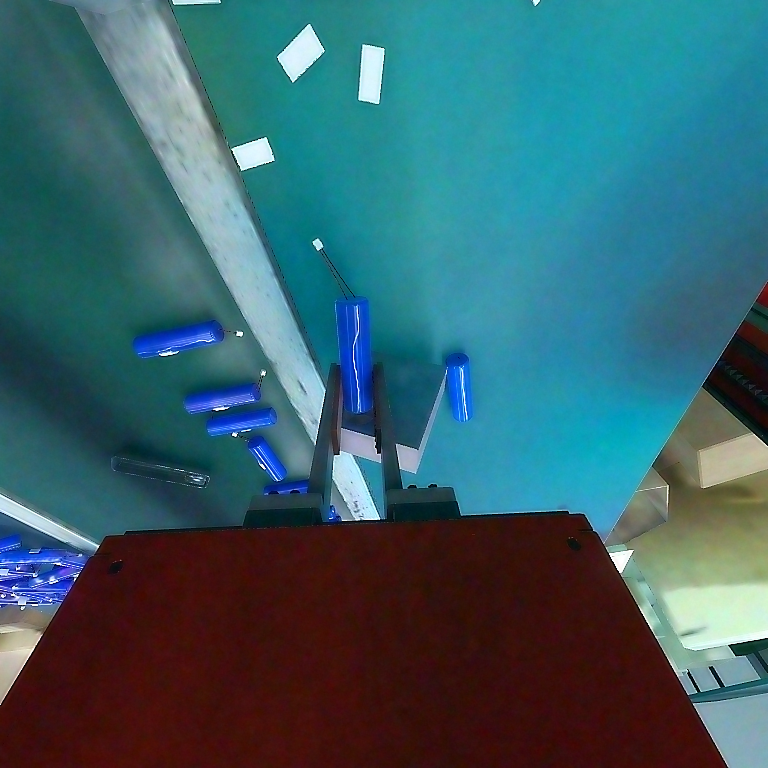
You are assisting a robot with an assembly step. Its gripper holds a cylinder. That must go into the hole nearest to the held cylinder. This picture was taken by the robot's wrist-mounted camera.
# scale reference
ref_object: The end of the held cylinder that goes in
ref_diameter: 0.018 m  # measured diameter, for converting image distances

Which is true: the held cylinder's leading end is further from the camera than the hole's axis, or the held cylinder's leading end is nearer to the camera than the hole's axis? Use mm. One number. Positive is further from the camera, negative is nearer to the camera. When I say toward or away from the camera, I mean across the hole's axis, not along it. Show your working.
Leading end at (358, 406), hole at (359, 412)
Gap along the axis ≈ 5.1 mm
Pushed straight in, it lands at (359, 412)
Its miss has a component of 0.4 px further from the camera
Scale that way ≈ 1.16 px/mm
Offset = 0.4 / 1.16 = 0.3 mm
Answer: 0.3
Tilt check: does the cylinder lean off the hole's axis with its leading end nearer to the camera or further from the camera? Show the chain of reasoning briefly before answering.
If it were straight, the cylinder would be seen about 44° from end-on
It's seen about 60° from end-on
Its tail end leans 60 - 44 = 16° further from the camera, so its leading end points nearer to the camera
Answer: nearer
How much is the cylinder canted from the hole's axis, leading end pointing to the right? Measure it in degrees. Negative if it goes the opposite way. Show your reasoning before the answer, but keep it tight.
Leading end at (358, 406)
50 mm back along its center line: (353, 329)
If it were straight, that would be at (352, 341)
The difference has a component of 2.4 px to the right
At about 1.85 px/mm, that's 2.4 / 1.85 = 1.3 mm
Its tail end leans asin(1.3 / 50) = 1° that way, so its leading end points to the left
Answer: -1
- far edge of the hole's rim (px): (358, 401)
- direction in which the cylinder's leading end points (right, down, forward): [0.02, 0.89, 0.45]
